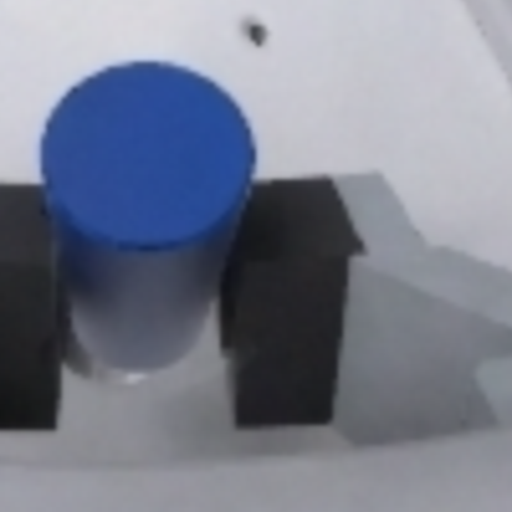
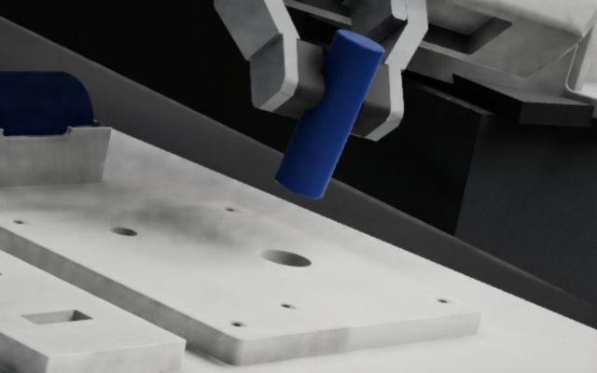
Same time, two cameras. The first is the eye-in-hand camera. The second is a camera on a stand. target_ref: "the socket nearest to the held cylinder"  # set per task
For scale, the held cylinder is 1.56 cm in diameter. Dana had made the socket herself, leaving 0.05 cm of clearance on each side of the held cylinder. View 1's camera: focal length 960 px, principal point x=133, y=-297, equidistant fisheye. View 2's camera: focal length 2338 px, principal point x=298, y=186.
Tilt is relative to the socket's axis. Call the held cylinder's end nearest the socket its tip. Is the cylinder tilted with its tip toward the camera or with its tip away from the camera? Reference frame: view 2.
It's tilted 2° with its tip away from the camera.

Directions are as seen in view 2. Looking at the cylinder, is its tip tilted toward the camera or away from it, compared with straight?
away

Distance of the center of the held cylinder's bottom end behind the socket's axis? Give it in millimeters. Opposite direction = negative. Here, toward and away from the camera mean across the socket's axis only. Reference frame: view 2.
+0.4

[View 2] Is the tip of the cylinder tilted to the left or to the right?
The tip is tilted to the left.

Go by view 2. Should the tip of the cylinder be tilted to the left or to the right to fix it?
The tip should be tilted to the right.
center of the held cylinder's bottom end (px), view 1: x=138, y=311
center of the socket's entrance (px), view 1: x=111, y=326
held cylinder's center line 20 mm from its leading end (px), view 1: x=141, y=263
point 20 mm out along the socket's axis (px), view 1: x=135, y=309
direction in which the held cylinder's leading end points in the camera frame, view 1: [-0.01, 0.77, 0.64]
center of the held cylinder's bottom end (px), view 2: x=297, y=188
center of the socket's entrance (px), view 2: x=284, y=257
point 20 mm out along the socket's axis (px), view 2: x=297, y=194
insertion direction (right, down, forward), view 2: [-0.20, 0.95, 0.22]
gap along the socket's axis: 21.9 mm
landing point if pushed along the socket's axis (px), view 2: x=283, y=257
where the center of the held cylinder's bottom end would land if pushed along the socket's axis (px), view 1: x=111, y=330

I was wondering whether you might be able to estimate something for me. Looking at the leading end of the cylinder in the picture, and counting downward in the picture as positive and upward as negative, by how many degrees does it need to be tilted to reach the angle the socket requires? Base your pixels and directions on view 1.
-7°
